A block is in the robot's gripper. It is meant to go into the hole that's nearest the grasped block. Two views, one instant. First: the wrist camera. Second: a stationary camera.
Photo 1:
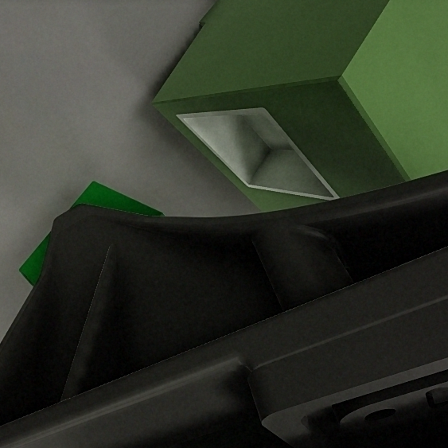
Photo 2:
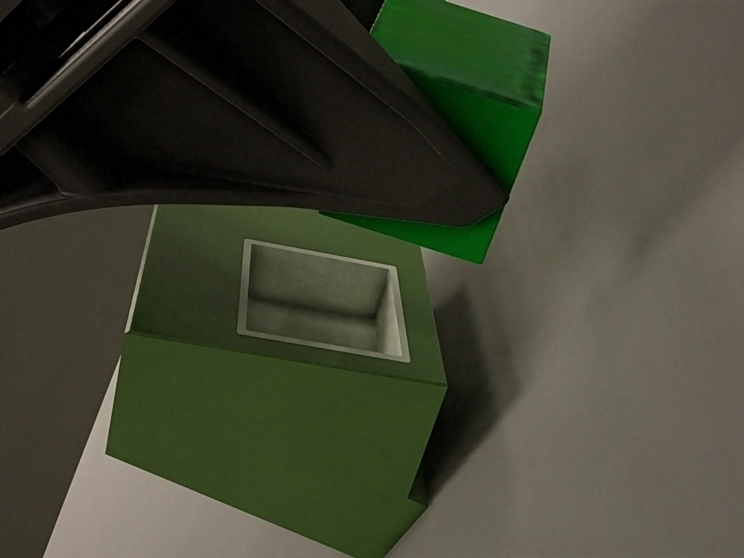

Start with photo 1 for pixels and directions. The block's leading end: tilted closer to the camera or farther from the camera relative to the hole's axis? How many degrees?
4° farther
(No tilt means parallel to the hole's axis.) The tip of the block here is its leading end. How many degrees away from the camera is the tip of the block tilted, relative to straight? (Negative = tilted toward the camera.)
4°
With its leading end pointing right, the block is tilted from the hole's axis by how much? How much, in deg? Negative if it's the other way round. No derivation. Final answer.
+5
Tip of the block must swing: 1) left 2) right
1
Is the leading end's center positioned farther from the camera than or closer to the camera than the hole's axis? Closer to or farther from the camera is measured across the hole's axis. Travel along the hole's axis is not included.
Farther
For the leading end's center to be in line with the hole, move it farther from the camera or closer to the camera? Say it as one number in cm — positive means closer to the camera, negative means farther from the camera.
+0.6
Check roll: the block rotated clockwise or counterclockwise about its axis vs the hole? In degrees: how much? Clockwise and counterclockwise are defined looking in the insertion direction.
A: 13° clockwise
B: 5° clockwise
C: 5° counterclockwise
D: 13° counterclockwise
A
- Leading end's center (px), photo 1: (155, 228)
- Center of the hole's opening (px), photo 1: (254, 155)
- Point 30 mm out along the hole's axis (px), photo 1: (204, 232)
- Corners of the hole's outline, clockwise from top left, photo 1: (182, 118), (262, 112), (334, 197), (248, 184)
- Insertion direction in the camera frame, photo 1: [0.55, -0.83, 0.07]
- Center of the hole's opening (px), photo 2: (323, 297)
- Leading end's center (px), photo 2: (412, 195)
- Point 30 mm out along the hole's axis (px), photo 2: (351, 194)
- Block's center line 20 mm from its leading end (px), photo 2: (436, 121)
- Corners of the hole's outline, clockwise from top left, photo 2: (251, 243), (389, 269), (402, 356), (245, 329)
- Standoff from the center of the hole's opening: 3.7 cm
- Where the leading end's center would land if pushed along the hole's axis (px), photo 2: (373, 324)
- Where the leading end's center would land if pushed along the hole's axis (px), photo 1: (214, 139)
